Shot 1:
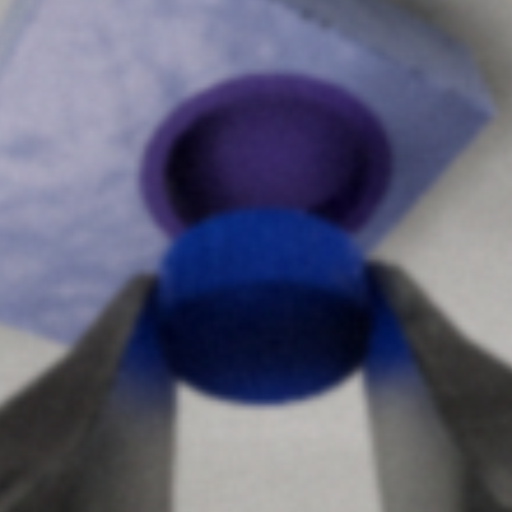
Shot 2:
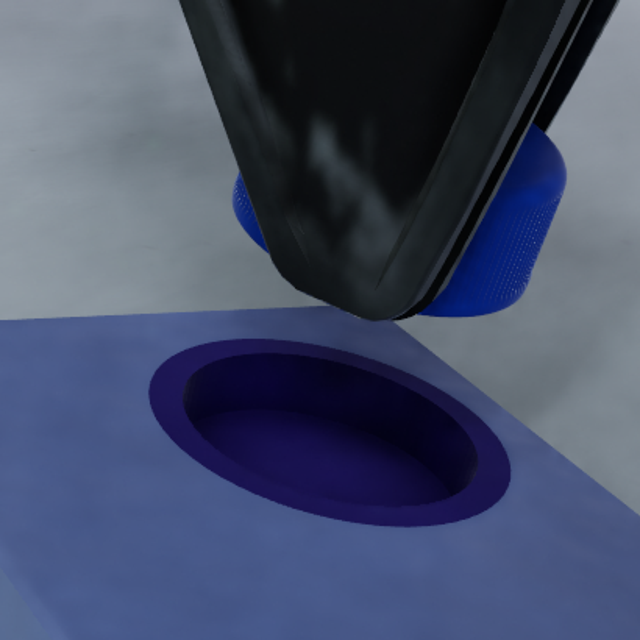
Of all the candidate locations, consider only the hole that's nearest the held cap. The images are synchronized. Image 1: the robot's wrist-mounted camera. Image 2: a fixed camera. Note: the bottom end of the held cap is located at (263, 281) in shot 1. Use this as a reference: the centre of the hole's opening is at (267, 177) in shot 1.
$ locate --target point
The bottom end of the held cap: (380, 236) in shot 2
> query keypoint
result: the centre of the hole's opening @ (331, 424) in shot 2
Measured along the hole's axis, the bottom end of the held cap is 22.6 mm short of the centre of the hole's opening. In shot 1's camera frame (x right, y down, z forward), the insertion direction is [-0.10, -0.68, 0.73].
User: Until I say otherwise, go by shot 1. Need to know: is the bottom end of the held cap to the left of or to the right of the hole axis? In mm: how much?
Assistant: left, 2.7 mm
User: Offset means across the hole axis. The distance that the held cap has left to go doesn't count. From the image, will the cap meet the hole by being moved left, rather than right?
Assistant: No
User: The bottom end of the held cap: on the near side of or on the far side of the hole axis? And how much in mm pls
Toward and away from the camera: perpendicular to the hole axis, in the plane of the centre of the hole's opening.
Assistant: far side, 0.1 mm
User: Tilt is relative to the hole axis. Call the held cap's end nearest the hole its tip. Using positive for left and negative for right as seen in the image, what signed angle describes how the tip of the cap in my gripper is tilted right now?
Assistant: -4°
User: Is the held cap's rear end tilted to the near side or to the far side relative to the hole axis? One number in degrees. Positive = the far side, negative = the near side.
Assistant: 4
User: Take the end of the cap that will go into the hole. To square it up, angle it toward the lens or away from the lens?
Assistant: Away from the lens
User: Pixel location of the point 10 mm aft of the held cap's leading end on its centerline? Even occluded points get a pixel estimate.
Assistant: (265, 336)
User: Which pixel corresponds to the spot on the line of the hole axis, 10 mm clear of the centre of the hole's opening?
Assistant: (273, 219)
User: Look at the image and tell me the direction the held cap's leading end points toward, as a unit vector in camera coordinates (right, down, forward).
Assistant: [-0.04, -0.73, 0.68]
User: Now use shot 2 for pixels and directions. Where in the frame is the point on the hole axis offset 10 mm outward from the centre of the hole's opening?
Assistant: (354, 341)
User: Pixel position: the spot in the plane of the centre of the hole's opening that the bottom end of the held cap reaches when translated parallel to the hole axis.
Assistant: (324, 433)
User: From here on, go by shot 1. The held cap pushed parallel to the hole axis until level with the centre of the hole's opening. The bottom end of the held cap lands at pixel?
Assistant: (250, 180)
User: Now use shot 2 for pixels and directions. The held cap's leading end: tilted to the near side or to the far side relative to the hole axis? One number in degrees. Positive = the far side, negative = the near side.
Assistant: 5
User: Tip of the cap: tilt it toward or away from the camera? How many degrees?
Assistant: Toward, 5°
